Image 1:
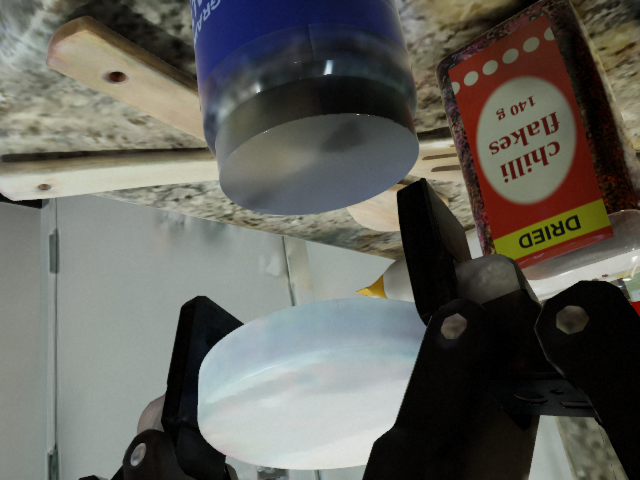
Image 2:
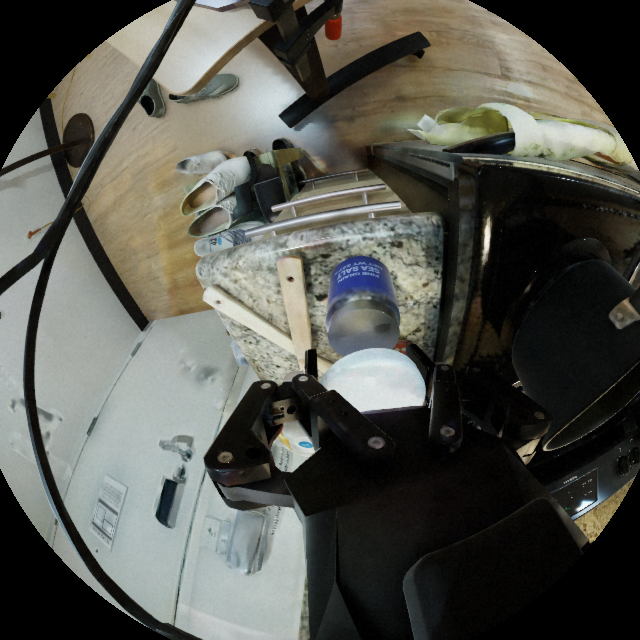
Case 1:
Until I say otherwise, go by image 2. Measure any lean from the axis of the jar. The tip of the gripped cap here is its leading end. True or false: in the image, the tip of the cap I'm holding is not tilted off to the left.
False
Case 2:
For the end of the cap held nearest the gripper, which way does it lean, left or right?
right
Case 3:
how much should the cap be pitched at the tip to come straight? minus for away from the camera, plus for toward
+16.8°
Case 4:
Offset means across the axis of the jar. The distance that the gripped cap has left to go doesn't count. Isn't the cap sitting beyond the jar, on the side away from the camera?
No
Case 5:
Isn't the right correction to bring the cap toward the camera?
No
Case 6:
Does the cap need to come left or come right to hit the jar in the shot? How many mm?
Left, 1.6 mm
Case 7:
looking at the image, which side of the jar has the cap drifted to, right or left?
right
